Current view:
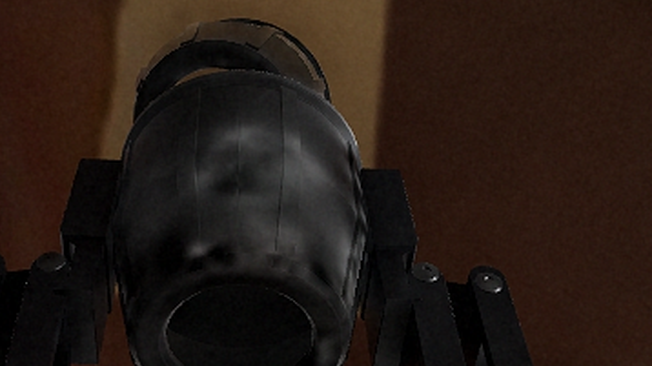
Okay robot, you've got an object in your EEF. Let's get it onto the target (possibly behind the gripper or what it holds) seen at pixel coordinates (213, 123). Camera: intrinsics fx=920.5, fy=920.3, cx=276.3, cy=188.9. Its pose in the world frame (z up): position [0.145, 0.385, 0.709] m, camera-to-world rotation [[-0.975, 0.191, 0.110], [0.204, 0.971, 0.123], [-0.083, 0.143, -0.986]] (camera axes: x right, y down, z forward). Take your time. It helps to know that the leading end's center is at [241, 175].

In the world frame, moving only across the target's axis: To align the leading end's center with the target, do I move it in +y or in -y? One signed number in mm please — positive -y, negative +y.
10.4
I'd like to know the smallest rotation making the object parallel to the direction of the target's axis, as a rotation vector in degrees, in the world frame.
[28, 0, 0]
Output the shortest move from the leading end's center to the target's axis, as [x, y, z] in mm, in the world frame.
[5.3, -10.4, 0.0]
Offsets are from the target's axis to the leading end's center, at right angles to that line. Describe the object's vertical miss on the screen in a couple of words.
Too far down
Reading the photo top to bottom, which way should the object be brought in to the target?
Toward the top
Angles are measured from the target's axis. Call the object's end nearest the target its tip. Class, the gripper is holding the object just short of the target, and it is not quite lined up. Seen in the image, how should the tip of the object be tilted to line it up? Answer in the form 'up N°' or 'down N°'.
down 27.4°
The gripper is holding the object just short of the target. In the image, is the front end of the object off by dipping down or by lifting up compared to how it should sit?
up
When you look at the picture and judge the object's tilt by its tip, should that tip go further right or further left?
The tip should go further right.
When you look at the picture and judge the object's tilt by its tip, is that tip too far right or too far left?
The tip is too far left.
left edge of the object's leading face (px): [121, 180]
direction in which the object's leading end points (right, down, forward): [-0.02, -0.58, 0.81]
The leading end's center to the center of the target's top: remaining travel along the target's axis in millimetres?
Can't tell exactly from nearly end-on: probably 9 to 29 mm. A look from the side would help.
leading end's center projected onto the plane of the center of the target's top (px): [248, 167]
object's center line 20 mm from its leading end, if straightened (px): [227, 189]
